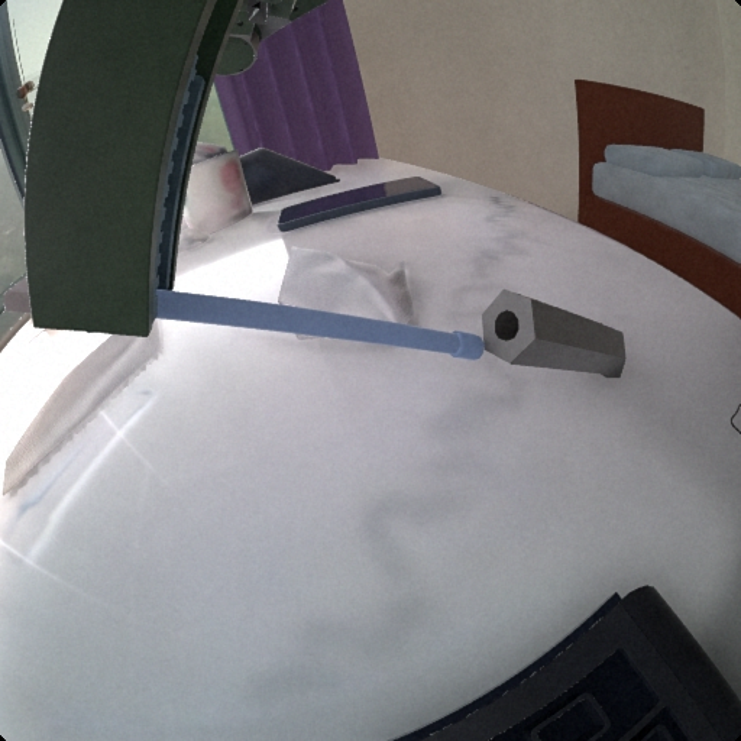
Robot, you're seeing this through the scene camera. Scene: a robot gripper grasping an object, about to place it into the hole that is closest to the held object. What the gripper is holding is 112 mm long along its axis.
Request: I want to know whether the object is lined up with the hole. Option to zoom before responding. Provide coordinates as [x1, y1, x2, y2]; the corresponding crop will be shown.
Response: [390, 230, 570, 410]
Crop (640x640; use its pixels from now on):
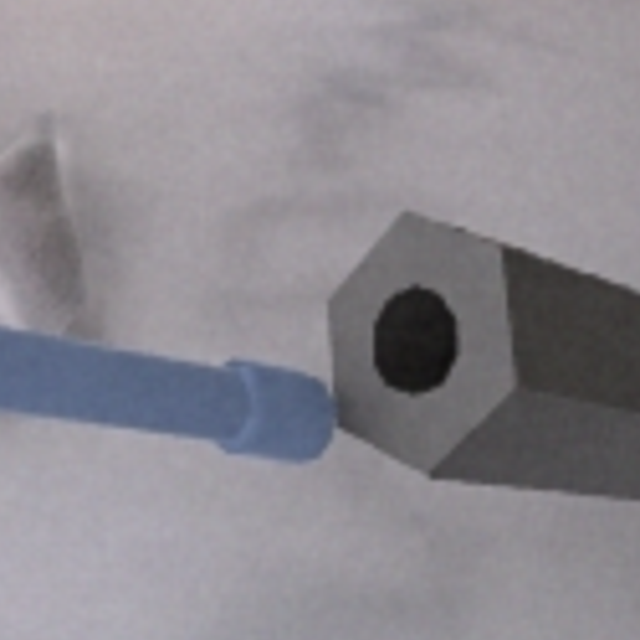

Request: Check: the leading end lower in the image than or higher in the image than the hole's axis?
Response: lower

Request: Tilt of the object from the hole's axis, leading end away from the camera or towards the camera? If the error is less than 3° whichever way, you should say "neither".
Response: towards

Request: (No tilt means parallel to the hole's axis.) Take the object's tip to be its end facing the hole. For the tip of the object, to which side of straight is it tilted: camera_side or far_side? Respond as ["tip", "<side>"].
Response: ["tip", "camera_side"]

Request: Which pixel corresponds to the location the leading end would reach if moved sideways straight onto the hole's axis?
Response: (407, 338)

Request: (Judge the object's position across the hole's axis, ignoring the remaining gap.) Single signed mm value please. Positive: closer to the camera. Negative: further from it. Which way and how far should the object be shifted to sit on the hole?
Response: 8

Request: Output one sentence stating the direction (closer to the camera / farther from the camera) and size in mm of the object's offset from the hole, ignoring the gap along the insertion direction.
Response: The object is 8 mm farther from the camera.

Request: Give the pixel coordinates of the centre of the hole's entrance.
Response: (415, 340)

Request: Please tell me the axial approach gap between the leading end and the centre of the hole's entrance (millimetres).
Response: 1 mm

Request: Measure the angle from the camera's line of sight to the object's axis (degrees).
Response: 49°

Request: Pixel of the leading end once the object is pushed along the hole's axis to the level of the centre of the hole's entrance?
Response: (317, 420)

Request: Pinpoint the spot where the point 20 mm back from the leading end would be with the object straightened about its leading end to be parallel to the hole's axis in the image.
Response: (94, 392)

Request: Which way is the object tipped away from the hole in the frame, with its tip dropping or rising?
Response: dropping

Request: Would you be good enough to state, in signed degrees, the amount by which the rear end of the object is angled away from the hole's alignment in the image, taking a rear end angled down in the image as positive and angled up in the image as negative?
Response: -2°

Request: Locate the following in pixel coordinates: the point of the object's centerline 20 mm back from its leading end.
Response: (83, 376)

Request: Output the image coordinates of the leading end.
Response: (309, 419)
